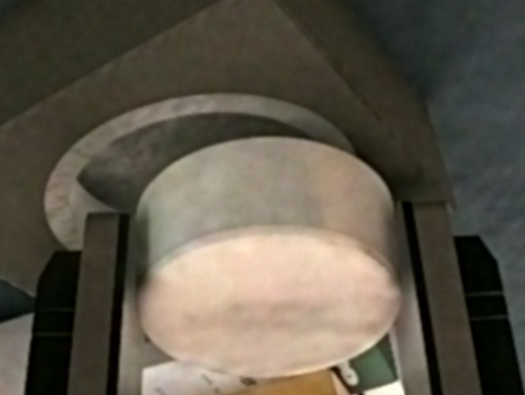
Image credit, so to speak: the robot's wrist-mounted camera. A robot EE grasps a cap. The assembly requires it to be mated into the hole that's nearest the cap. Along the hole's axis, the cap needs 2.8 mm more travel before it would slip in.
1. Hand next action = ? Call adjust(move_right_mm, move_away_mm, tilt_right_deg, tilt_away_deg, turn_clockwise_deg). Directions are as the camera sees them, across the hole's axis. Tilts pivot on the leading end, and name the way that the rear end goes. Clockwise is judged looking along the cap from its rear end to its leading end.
adjust(-8.9, -4.9, 6, 4, 0)
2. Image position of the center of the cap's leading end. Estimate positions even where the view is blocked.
(264, 223)
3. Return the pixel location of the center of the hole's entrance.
(203, 199)
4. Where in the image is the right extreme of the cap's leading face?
(393, 213)
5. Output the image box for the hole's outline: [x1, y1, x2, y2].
[70, 112, 335, 271]
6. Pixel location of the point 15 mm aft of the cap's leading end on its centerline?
(269, 302)
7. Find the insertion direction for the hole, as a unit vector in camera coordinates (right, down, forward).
[-0.14, -0.83, 0.55]
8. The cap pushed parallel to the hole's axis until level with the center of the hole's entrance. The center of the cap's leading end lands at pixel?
(262, 208)
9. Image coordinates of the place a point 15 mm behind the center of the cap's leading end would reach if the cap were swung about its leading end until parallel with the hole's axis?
(279, 305)
